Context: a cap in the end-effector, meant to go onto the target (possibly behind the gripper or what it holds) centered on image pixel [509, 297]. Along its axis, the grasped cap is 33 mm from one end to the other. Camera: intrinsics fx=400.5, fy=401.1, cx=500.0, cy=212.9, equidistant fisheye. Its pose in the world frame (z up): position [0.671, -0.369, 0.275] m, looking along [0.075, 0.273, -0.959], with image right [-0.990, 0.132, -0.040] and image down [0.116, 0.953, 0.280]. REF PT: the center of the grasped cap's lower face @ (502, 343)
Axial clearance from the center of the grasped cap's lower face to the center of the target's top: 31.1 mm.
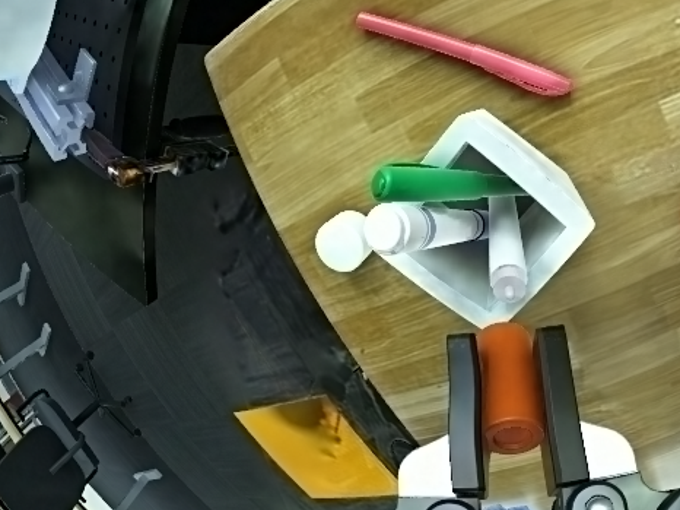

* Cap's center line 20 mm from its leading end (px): (508, 396)
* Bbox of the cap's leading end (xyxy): [474, 321, 530, 363]
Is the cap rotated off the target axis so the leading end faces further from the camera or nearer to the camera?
Nearer
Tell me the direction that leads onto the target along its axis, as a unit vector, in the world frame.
[0.00, 0.00, -1.00]
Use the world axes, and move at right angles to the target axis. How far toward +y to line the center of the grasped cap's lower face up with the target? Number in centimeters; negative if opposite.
0.2
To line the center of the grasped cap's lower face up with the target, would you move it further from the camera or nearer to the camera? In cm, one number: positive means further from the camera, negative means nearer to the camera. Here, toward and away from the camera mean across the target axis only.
0.2
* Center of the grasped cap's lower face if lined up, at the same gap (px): (507, 348)
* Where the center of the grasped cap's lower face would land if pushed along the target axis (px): (505, 292)
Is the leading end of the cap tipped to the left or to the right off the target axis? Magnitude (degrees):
6 degrees left
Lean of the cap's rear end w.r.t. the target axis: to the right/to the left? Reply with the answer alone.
Right
